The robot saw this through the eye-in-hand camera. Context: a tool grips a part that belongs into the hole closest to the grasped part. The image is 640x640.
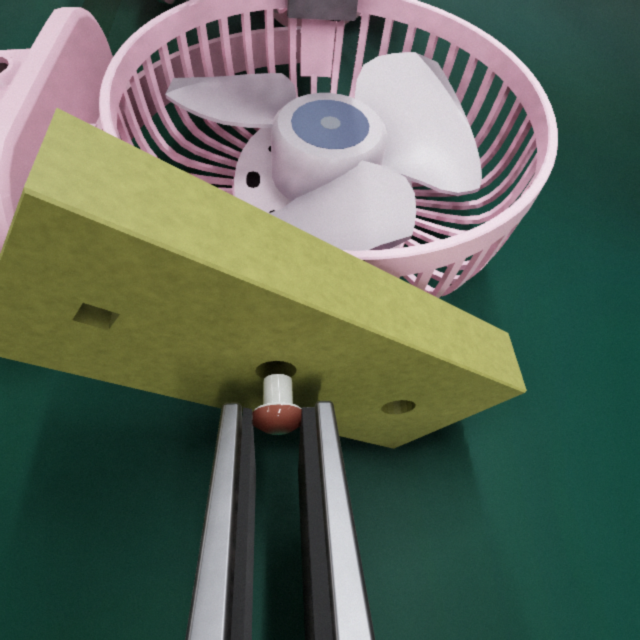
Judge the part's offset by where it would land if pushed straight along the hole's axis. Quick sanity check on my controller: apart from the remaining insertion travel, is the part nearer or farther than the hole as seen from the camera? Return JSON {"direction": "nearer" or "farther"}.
{"direction": "nearer"}
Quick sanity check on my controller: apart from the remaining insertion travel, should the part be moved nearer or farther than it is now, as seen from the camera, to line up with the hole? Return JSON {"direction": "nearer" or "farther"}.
{"direction": "farther"}
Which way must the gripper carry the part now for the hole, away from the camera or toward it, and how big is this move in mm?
Away from the camera, 1.5 mm.
